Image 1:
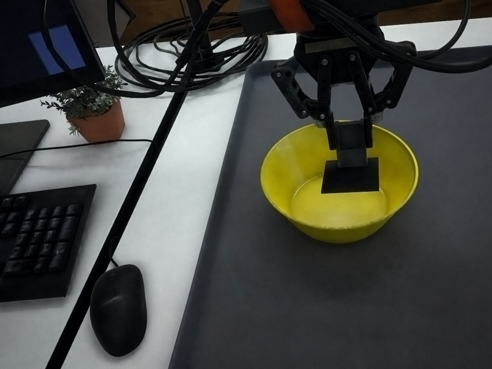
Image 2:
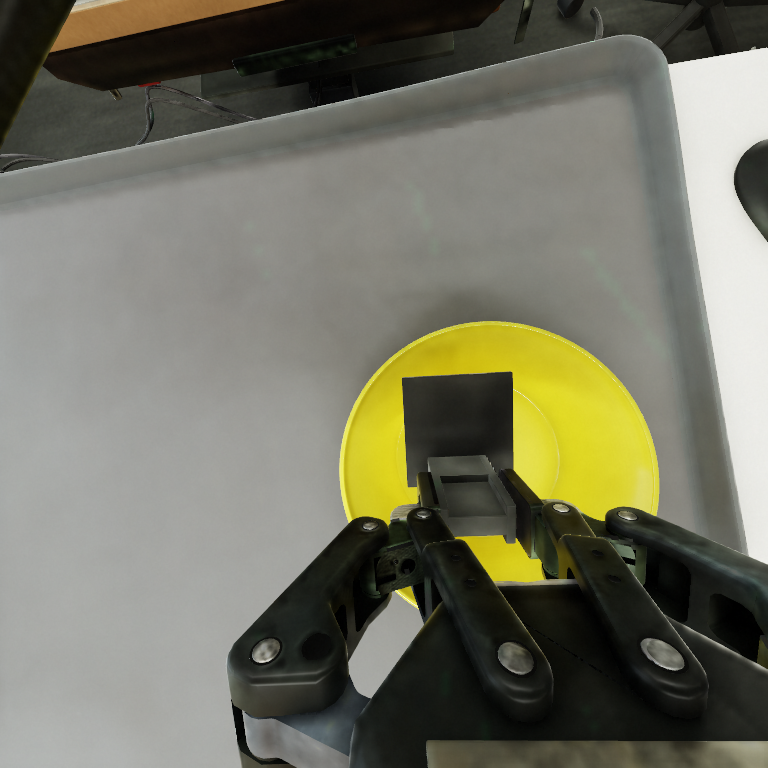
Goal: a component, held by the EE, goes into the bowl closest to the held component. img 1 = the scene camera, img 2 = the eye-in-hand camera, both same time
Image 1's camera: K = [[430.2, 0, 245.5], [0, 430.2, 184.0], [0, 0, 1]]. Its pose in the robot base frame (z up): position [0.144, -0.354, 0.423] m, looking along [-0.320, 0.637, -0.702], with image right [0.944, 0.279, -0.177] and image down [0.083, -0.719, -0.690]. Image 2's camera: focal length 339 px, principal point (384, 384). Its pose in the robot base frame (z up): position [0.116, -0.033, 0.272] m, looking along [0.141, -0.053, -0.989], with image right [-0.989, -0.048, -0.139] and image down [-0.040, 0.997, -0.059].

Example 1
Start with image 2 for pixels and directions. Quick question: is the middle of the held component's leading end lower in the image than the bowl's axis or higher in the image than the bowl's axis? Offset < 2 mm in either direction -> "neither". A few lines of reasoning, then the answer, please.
Leading end at (457, 428), bowl at (489, 474)
Gap along the axis ≈ 11.8 mm
Pushed straight in, it lands at (455, 426)
Its miss has a component of 46.7 px up in the image
Scale that way ≈ 1.74 px/mm
Offset = 46.7 / 1.74 = 26.8 mm
=> higher

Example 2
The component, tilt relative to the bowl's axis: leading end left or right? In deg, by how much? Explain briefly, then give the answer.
Leading end at (457, 428)
50 mm back along its center line: (478, 470)
If it were straight, that would be at (466, 436)
The difference has a component of 12.9 px right
At about 2.52 px/mm, that's 12.9 / 2.52 = 5.1 mm
Its rear end leans asin(5.1 / 50) = 6° that way, so its leading end points left
=> 6° left

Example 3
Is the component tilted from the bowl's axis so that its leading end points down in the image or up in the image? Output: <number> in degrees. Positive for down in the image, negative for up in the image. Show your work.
Leading end at (457, 428)
50 mm back along its center line: (478, 470)
If it were straight, that would be at (466, 436)
The difference has a component of 34.3 px down in the image
At about 2.48 px/mm, that's 34.3 / 2.48 = 13.8 mm
Its rear end leans asin(13.8 / 50) = 16° that way, so its leading end points up in the image
=> -16

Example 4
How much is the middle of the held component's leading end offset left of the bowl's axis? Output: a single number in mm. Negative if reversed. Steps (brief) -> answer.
Leading end at (457, 428), bowl at (489, 474)
Gap along the axis ≈ 11.8 mm
Pushed straight in, it lands at (455, 426)
Its miss has a component of 32.9 px left
Scale that way ≈ 1.77 px/mm
Offset = 32.9 / 1.77 = 18.6 mm
=> 18.6
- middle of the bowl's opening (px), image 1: (336, 167)
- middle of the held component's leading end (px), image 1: (351, 178)
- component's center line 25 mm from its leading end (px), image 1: (348, 157)
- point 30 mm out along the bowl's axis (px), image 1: (335, 148)
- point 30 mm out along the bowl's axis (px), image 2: (499, 486)
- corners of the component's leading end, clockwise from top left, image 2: (401, 377), (511, 371), (509, 476), (407, 480)
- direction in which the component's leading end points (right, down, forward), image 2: [0.03, -0.22, 0.98]
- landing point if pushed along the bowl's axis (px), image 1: (351, 185)

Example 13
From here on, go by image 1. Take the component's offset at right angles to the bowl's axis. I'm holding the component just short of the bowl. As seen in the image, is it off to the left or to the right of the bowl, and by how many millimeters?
To the right, 15.8 mm

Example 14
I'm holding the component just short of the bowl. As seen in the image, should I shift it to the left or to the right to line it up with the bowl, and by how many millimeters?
To the left, 15.8 mm
